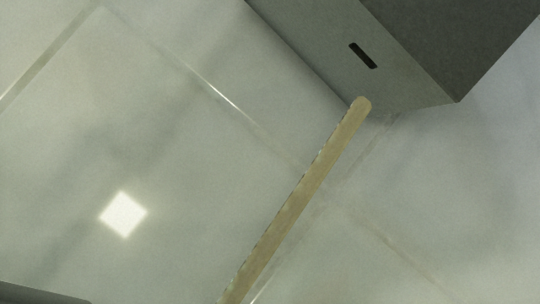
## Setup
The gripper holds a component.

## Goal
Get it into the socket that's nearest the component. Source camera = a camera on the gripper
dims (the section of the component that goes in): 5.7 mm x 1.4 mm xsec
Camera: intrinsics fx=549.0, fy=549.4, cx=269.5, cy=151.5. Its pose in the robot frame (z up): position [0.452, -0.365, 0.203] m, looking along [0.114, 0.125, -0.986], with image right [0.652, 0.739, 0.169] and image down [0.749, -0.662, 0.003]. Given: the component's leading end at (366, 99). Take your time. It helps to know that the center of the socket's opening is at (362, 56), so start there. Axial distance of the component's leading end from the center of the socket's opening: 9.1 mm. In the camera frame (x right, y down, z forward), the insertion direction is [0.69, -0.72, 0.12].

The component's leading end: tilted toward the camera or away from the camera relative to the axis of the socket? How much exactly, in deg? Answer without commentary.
Away, 1 deg
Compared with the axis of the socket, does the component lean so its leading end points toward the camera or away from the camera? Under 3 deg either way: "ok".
ok
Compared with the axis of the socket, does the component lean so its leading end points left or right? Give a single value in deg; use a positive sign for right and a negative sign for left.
-8
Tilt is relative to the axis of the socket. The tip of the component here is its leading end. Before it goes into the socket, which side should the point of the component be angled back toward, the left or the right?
It should be angled back toward the right.
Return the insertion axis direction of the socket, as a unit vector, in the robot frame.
[-0.08, 1.00, 0.00]
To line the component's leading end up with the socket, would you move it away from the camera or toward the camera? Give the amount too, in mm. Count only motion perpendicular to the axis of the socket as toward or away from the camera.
Away, 1.0 mm
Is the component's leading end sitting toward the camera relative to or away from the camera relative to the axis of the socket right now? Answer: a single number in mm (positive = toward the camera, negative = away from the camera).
1.0
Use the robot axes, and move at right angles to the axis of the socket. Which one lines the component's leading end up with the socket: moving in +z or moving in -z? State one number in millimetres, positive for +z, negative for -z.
-2.4
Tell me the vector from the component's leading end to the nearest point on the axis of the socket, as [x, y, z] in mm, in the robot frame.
[-9.1, -0.7, -2.4]
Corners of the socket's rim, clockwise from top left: (347, 45), (354, 41), (378, 67), (371, 70)
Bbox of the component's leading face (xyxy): [358, 93, 374, 105]
